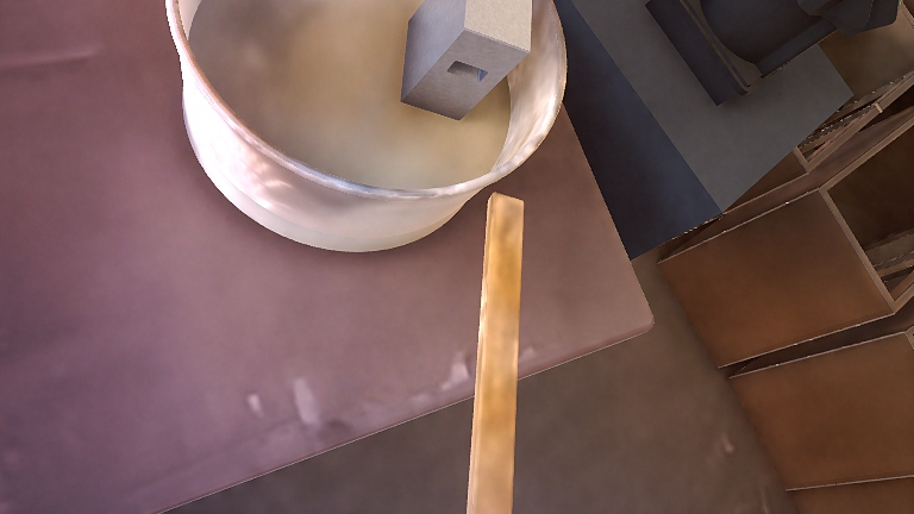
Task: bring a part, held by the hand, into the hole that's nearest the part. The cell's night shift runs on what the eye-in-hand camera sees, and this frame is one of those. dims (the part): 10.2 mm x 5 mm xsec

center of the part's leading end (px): (506, 200)
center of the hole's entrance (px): (467, 71)
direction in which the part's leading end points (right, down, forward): [0.07, -0.81, 0.59]
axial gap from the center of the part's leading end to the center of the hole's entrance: 50.6 mm
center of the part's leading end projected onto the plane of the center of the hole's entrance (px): (512, 56)
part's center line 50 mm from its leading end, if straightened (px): (498, 363)
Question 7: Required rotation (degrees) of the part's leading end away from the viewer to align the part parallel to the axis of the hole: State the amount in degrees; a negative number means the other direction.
-13
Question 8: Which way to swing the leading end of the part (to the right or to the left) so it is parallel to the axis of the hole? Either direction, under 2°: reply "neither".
neither
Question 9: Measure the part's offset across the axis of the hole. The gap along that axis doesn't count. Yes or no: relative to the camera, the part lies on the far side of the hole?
No
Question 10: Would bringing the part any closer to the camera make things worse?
Yes
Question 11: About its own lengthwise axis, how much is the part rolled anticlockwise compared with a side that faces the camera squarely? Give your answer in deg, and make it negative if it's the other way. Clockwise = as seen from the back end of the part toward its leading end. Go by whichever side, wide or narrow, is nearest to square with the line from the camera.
-22
